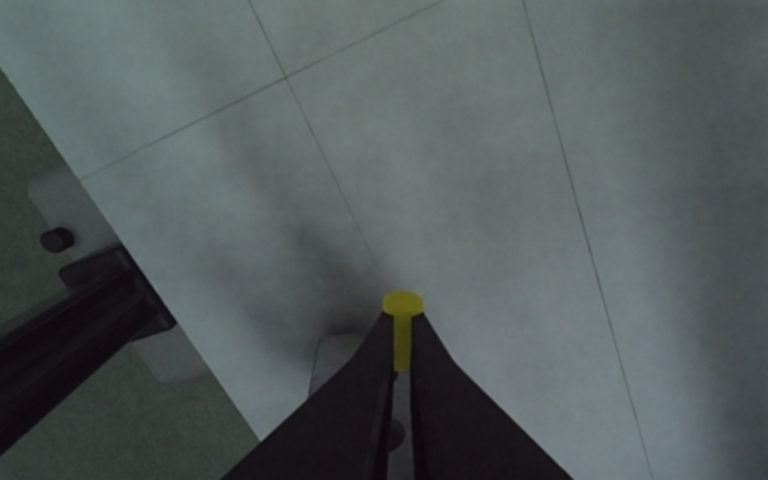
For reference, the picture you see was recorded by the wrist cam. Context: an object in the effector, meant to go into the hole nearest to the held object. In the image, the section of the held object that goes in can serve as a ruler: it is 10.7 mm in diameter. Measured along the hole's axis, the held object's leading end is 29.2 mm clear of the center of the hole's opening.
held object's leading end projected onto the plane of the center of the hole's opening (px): [404, 438]
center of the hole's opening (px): [383, 433]

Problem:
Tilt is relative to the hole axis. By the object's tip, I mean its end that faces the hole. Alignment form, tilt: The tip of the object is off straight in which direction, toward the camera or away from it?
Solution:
The tip is off straight by 3° away from the camera.

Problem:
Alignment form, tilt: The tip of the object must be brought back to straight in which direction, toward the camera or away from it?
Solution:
The tip must be brought back 3° toward the camera.

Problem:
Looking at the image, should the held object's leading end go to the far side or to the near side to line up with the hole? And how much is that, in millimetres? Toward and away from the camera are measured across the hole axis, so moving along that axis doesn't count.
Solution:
far side, 3 mm
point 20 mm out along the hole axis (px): [379, 386]
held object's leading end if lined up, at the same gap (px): [376, 363]

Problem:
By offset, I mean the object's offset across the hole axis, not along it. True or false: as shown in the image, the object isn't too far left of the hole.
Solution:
True

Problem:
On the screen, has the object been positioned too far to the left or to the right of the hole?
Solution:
It has been positioned too far to the right.
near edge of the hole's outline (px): [384, 452]
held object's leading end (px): [398, 367]
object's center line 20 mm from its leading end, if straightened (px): [394, 310]
